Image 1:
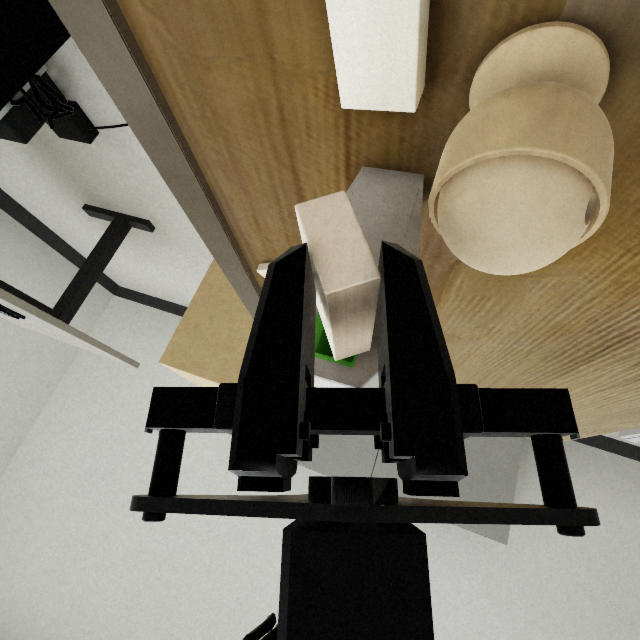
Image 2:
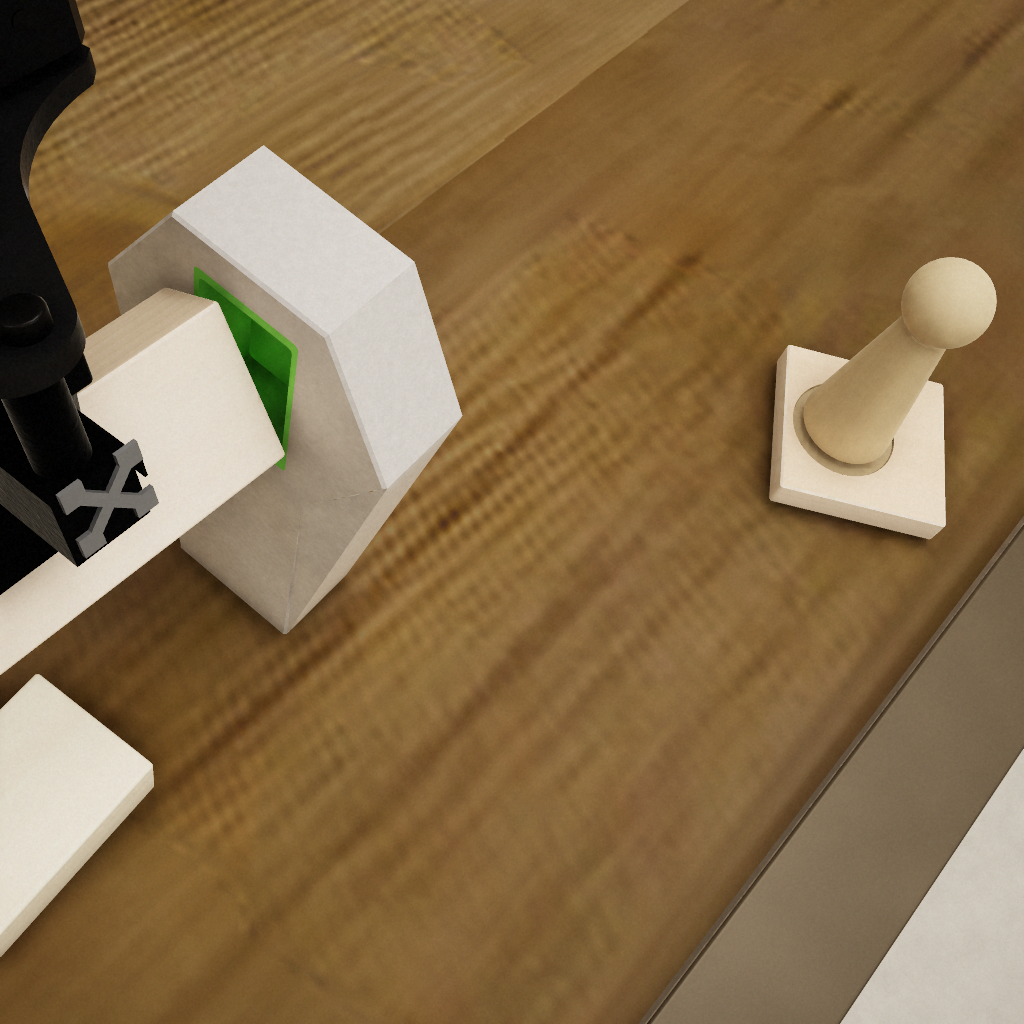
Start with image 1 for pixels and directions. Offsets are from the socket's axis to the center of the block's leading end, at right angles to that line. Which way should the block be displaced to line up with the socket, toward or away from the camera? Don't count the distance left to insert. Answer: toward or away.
away
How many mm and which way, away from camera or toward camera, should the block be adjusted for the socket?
2.8 mm away from the camera.
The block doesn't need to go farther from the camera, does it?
Yes, it does.
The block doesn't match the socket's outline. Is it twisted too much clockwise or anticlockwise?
anticlockwise
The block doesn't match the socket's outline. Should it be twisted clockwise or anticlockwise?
clockwise
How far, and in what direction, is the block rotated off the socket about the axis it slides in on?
35 degrees counterclockwise
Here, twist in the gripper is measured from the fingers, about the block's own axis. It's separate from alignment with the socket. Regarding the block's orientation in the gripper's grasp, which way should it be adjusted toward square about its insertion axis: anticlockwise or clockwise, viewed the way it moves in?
Clockwise
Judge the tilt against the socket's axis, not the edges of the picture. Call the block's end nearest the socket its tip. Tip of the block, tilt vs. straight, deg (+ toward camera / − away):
-3°
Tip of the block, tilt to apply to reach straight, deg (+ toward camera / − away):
3°
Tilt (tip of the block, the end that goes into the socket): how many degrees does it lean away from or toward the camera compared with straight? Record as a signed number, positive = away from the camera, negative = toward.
3°
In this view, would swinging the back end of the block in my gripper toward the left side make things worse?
No
